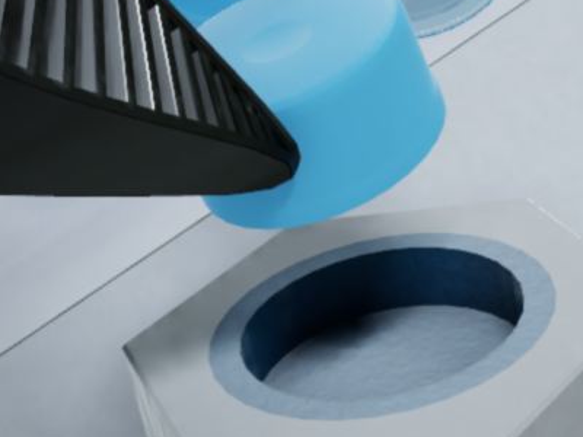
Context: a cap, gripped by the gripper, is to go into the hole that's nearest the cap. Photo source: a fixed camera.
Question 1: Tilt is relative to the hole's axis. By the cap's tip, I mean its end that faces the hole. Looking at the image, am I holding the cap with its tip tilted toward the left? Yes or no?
No

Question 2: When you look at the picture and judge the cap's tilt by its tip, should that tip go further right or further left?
The tip should go further left.

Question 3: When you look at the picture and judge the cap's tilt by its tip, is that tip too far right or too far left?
The tip is too far right.

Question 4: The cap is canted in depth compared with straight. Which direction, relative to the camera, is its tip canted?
Away from the camera

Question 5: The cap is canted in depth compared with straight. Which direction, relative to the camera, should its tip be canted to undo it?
Toward the camera

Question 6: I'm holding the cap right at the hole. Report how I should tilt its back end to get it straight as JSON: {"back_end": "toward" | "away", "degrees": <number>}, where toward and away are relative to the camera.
{"back_end": "away", "degrees": 9}

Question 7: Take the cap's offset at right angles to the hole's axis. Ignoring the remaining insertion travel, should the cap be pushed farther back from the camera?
No.

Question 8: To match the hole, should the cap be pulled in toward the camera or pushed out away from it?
Pulled in

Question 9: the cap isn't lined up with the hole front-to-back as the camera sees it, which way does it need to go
forward, toward the camera

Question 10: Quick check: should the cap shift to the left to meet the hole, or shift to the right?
It should shift to the right.

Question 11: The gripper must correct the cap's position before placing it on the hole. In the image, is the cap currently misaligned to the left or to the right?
To the left
